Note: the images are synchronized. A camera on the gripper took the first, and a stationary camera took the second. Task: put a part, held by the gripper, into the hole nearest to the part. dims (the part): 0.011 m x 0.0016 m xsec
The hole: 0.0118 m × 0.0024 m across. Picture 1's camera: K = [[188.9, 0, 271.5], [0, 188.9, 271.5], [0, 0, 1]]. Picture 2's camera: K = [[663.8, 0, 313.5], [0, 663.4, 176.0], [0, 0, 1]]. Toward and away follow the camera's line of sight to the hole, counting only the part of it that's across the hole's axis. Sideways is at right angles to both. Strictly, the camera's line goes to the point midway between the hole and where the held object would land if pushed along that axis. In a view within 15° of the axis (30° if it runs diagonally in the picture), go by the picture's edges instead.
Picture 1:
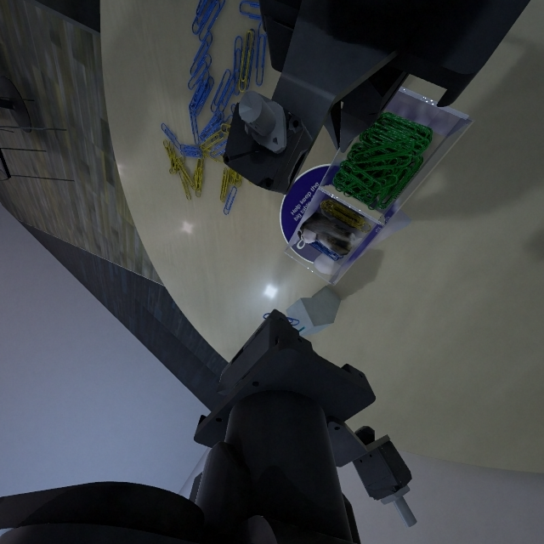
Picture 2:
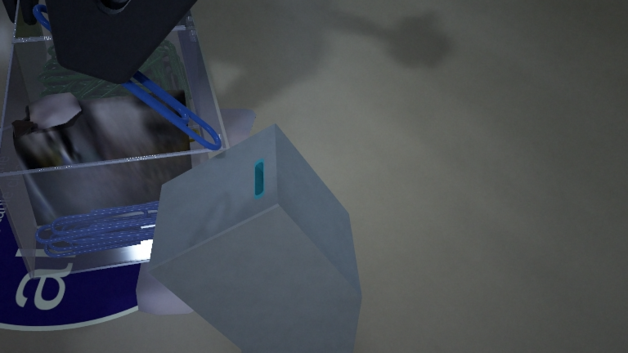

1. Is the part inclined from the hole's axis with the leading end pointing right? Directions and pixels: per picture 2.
yes
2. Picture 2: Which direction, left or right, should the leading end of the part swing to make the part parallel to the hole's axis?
left
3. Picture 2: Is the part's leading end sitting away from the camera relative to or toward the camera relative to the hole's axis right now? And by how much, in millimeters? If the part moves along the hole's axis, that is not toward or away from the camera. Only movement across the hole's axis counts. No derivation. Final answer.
away, 8 mm
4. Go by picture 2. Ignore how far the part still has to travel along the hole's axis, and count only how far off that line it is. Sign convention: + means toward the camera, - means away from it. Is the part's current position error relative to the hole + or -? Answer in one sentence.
The error is -.
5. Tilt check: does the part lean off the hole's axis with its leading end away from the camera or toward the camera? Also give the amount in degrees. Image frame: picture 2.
toward, 12°
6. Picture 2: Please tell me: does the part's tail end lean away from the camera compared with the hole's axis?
yes
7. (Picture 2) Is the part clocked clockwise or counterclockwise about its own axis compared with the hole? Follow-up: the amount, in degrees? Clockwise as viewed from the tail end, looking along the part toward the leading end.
counterclockwise, 9°
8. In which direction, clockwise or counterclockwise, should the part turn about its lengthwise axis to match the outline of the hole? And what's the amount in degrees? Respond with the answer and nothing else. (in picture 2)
clockwise, 9°
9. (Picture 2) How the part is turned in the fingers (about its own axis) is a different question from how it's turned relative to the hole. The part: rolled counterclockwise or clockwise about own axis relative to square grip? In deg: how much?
clockwise, 6°
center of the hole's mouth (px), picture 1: (301, 329)
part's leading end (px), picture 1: (298, 323)
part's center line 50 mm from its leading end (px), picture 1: (264, 314)
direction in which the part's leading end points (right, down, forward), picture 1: [0.77, 0.33, 0.55]
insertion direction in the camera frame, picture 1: [0.77, 0.07, 0.63]
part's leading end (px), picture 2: (220, 146)
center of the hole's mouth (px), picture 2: (259, 178)
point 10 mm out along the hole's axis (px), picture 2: (234, 150)
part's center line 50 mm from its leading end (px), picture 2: (37, 7)
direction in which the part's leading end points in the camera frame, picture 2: [0.72, 0.57, 0.40]
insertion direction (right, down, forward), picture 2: [0.52, 0.63, 0.58]
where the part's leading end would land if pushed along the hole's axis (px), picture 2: (241, 169)
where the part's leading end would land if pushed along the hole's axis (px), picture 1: (303, 322)
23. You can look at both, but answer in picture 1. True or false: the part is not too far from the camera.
True
